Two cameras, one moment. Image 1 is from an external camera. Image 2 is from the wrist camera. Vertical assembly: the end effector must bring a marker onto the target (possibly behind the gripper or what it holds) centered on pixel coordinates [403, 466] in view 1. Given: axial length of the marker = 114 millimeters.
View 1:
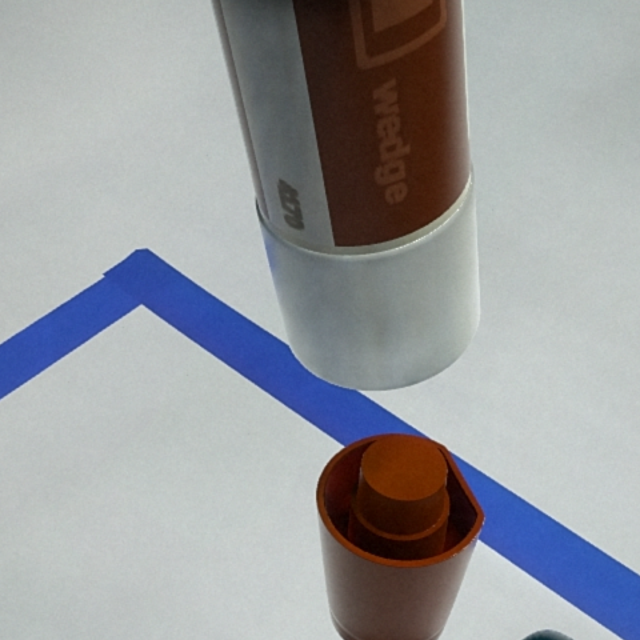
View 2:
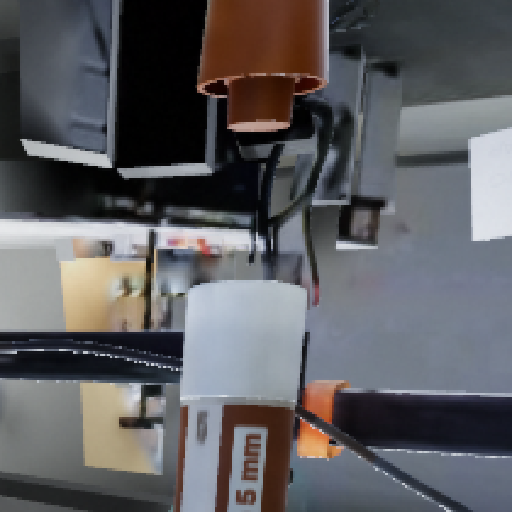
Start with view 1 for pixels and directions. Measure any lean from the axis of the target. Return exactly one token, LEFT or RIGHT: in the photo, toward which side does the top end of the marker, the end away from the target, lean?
LEFT
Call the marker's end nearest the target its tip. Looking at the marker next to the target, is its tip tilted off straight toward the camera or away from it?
Its tip is tilted off away from the camera.
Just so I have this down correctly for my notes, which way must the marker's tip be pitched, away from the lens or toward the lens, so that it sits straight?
Toward
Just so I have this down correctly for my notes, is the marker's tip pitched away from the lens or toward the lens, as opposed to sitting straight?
Away
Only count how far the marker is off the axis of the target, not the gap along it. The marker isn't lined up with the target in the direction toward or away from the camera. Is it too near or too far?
Too near
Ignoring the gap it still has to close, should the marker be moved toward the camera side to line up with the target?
No
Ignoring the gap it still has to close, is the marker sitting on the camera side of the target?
Yes
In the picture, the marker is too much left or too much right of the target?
Too much left
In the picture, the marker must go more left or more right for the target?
More right
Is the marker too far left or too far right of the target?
left
